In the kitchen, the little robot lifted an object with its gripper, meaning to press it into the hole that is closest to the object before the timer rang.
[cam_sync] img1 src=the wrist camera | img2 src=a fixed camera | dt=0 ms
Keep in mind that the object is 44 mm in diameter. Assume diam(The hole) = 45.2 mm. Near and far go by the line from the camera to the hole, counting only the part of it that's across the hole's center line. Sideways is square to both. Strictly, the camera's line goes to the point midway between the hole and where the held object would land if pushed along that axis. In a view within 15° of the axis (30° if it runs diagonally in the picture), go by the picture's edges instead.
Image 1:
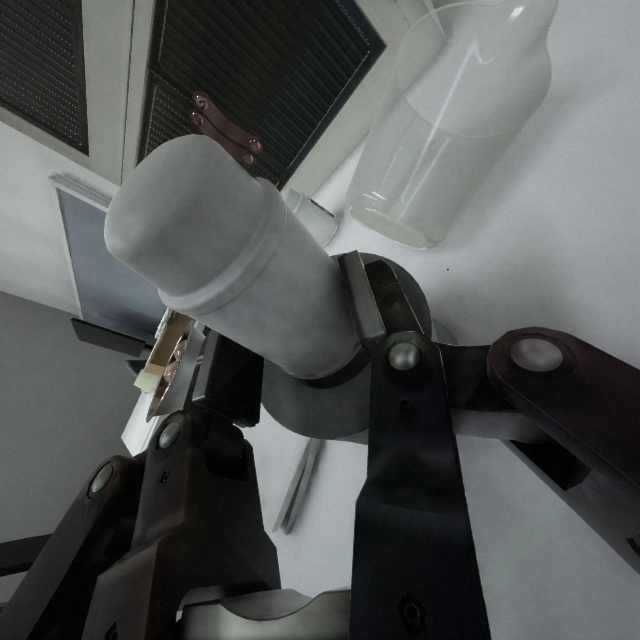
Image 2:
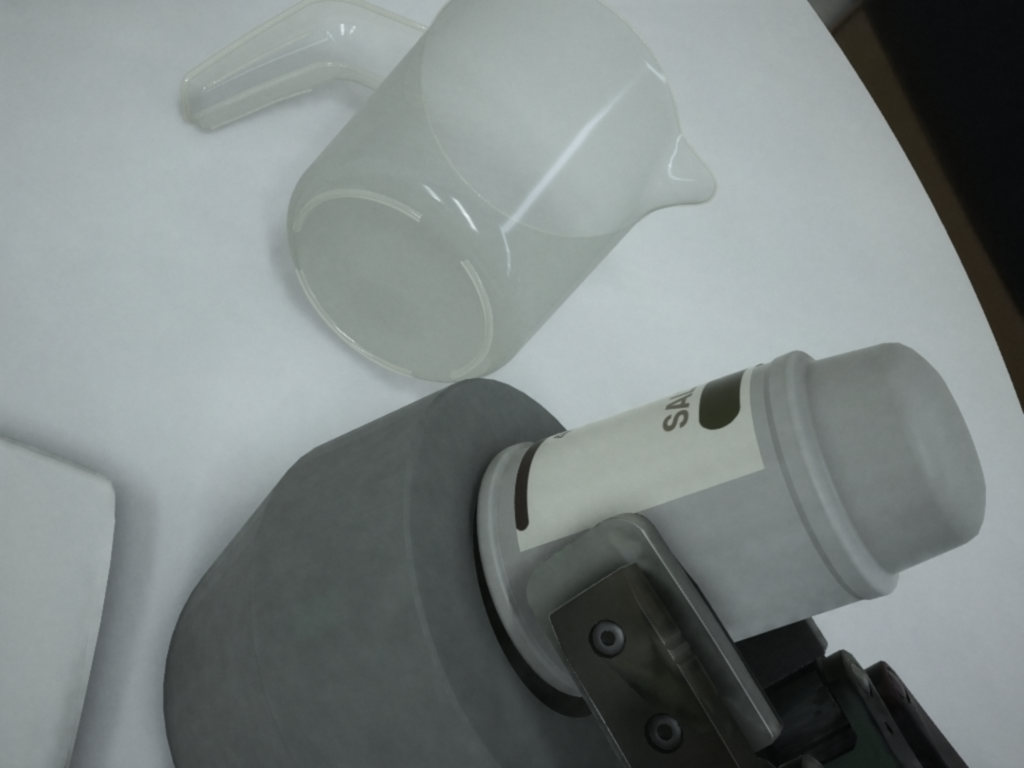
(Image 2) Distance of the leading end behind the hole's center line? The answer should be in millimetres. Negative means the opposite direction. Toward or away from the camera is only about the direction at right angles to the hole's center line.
-2
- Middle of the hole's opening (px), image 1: (325, 331)
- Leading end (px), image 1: (317, 325)
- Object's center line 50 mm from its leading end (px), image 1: (223, 247)
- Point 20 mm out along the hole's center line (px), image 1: (299, 309)
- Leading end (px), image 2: (549, 568)
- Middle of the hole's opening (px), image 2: (551, 584)
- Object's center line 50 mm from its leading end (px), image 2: (826, 478)
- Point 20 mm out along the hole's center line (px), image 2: (651, 551)
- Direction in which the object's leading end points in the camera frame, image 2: [-0.82, 0.35, 0.46]
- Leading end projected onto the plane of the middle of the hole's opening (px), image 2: (540, 571)
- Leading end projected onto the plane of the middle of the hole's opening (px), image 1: (319, 327)
